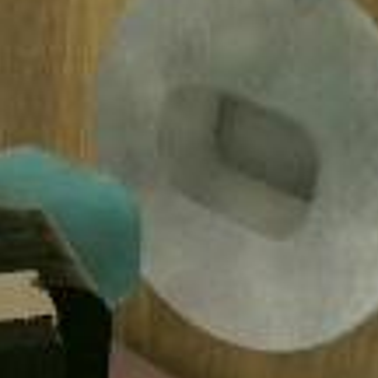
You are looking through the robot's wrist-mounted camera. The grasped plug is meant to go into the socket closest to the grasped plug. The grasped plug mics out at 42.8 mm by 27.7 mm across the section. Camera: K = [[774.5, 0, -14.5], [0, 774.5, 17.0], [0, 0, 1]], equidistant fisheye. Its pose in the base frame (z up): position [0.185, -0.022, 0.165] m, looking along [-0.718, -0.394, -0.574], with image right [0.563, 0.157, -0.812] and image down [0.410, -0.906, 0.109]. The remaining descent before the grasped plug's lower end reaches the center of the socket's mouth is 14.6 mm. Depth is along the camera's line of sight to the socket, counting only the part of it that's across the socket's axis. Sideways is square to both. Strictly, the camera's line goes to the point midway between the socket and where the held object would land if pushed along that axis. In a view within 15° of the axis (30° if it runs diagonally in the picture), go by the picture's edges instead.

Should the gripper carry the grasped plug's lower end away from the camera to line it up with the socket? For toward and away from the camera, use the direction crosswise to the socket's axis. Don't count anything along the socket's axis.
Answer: No

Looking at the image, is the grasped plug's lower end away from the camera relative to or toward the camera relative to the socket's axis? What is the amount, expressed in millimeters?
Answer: 21.9 mm away

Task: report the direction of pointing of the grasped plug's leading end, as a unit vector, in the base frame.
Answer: [0.01, 0.01, -1.00]

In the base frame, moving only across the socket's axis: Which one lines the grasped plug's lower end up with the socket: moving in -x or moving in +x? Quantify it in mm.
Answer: 14.2 mm +x

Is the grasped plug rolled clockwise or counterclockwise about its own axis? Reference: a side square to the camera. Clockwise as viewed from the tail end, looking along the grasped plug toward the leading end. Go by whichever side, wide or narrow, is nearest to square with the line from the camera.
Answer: Clockwise

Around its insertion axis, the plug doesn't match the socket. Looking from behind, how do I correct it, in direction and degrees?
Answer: Clockwise by 5.6°

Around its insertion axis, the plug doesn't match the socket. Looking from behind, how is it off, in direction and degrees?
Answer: Counter-clockwise by 5.6°

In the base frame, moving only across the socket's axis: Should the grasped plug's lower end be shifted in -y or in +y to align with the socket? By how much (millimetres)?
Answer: 16.7 mm +y

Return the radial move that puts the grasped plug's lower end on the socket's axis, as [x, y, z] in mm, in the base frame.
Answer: [14.2, 16.7, 0.0]

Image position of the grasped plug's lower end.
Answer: (124, 201)

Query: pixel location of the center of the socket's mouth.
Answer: (231, 158)

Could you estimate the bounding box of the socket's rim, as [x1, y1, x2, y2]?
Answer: [157, 80, 318, 239]

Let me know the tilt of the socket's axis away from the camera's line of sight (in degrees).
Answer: 39.8

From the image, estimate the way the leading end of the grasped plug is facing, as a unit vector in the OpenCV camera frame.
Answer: [0.82, -0.11, 0.56]

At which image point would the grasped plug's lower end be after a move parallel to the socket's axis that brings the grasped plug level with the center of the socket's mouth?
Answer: (166, 185)

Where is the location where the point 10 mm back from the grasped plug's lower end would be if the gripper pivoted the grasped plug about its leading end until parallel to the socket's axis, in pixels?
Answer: (92, 213)
